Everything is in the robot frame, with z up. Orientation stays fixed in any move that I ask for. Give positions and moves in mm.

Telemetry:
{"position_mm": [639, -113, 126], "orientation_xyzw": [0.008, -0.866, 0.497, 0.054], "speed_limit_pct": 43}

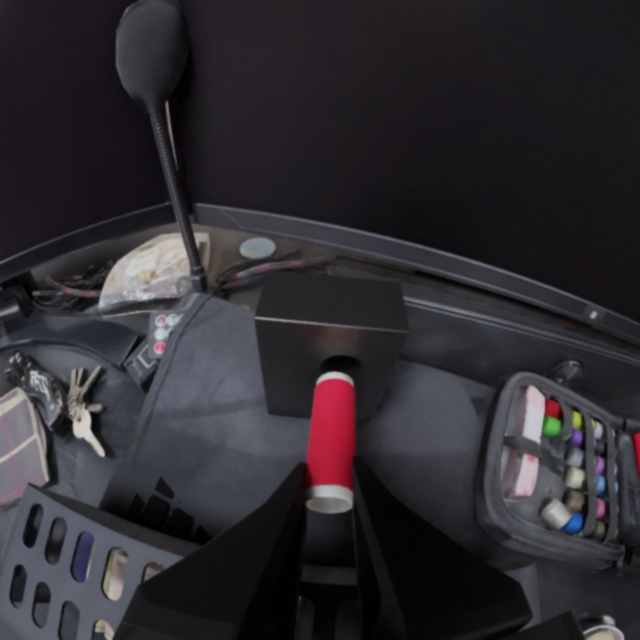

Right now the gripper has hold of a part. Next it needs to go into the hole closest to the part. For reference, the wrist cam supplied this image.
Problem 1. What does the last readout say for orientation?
[0.008, -0.866, 0.497, 0.054]
